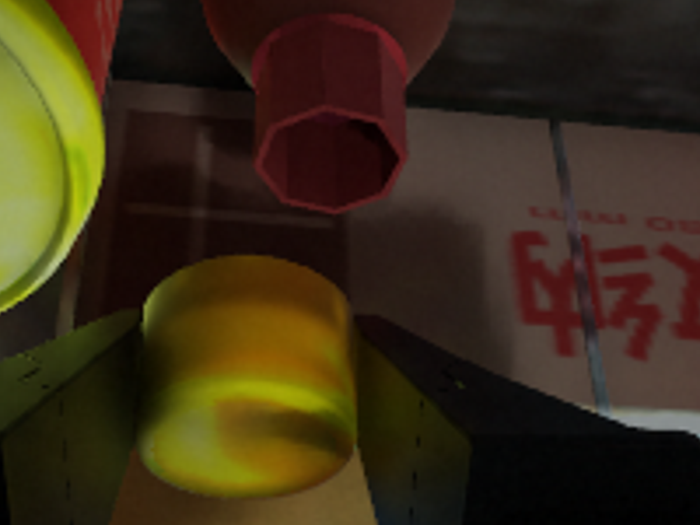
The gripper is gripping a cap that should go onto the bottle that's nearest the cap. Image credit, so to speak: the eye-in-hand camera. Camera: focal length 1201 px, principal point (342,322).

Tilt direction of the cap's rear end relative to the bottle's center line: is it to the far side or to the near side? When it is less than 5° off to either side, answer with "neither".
neither
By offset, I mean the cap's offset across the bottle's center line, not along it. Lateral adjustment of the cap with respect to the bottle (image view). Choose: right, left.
Right
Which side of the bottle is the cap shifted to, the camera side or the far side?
The camera side, 3 mm.
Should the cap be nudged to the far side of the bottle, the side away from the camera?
Yes
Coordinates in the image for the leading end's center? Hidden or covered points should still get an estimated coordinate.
(249,313)
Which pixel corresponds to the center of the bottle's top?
(330,162)
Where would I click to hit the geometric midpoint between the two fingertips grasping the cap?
(258,331)
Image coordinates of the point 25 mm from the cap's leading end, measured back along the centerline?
(245,444)
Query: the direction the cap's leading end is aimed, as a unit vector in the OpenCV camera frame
[-0.02, -0.80, 0.60]
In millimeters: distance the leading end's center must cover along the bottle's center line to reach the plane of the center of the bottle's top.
38 mm
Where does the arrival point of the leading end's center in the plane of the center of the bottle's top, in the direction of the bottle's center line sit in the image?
(256,148)
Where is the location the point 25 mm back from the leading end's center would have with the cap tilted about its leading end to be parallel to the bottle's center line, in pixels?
(243,444)
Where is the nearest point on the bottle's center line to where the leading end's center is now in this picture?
(332,325)
